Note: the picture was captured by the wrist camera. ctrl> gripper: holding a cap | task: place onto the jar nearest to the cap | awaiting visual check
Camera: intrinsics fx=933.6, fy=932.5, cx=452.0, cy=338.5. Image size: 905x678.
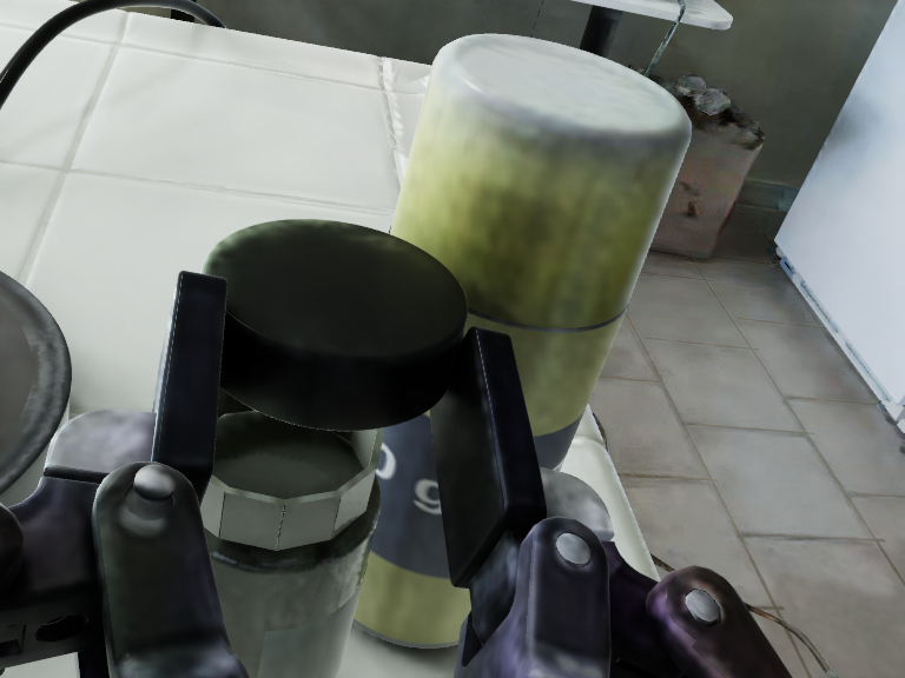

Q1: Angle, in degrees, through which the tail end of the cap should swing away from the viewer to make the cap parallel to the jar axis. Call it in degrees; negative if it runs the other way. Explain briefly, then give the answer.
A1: Lower end at (327, 350)
10 mm back along its center line: (334, 302)
If it were straight, that would be at (336, 303)
The difference has a component of 0.7 px away from the viewer
At about 3.31 px/mm, that's 0.7 / 3.31 = 0.2 mm
Its tail end leans asin(0.2 / 10) = 1° that way, so its lower end points toward the viewer
Final answer: -1
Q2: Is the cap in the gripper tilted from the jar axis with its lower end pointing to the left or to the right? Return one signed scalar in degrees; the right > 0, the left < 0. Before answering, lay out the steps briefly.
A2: Lower end at (327, 350)
10 mm back along its center line: (334, 302)
If it were straight, that would be at (336, 303)
The difference has a component of 1.8 px to the left
At about 6.02 px/mm, that's 1.8 / 6.02 = 0.3 mm
Its tail end leans asin(0.3 / 10) = 2° that way, so its lower end points to the right
Final answer: 2
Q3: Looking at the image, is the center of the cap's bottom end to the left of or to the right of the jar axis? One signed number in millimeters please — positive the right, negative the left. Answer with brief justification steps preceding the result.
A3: Lower end at (327, 350), jar at (281, 427)
Gap along the axis ≈ 17.6 mm
Pushed straight on, it lands at (312, 426)
Its miss has a component of 30.6 px to the right
Scale that way ≈ 5.52 px/mm
Offset = 30.6 / 5.52 = 5.5 mm
Final answer: 5.5
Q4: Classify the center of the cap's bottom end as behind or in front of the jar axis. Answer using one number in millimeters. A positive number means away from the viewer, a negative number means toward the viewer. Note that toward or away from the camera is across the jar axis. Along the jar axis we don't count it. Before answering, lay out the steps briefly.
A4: Lower end at (327, 350), jar at (281, 427)
Gap along the axis ≈ 17.6 mm
Pushed straight on, it lands at (312, 426)
Its miss has a component of 5.9 px away from the viewer
Scale that way ≈ 3.64 px/mm
Offset = 5.9 / 3.64 = 1.6 mm
Final answer: 1.6
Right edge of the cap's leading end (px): (452, 370)
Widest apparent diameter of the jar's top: 212 px
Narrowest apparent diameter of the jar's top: 141 px
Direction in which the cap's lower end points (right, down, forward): [-0.20, 0.81, 0.55]
